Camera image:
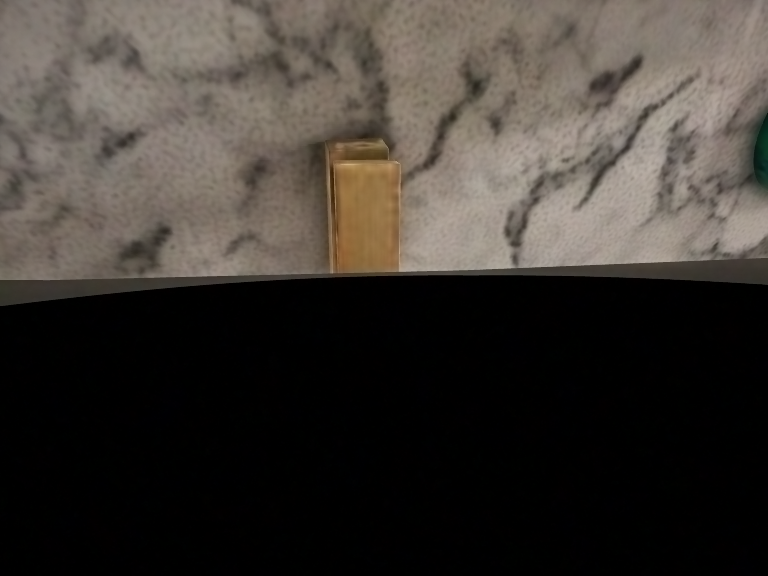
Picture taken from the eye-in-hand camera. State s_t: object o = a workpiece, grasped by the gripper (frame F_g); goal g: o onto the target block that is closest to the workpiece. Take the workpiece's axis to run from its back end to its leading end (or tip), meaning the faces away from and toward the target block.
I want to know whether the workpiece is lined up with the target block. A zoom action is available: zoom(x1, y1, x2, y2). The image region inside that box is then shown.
zoom(220, 60, 530, 370)
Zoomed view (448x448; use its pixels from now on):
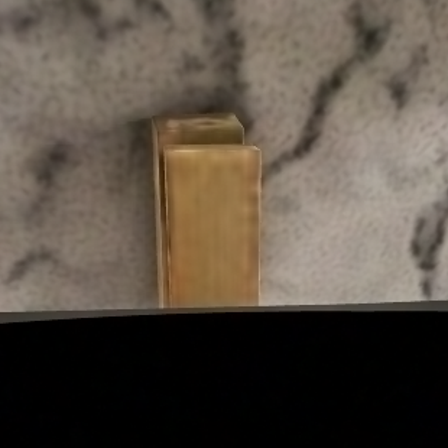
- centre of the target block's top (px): (201, 248)
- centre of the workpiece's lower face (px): (210, 273)
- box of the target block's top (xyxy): [155, 126, 245, 351]
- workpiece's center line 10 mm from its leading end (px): (214, 283)
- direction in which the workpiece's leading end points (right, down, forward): [-0.14, -0.36, 0.92]
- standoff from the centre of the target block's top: 12 mm
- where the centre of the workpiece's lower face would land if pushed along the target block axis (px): (203, 254)
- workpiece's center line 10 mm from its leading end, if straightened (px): (216, 291)
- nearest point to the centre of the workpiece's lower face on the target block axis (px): (208, 268)
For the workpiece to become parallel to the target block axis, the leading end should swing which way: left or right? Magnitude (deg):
0°
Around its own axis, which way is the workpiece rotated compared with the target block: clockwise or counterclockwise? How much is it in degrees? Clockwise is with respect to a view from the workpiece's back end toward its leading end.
clockwise, 1°
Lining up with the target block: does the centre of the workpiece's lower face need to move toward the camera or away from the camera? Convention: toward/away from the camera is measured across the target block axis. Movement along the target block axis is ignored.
toward
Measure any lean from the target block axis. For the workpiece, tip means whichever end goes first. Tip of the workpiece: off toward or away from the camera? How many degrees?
Away, 14°
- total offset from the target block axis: 2 mm
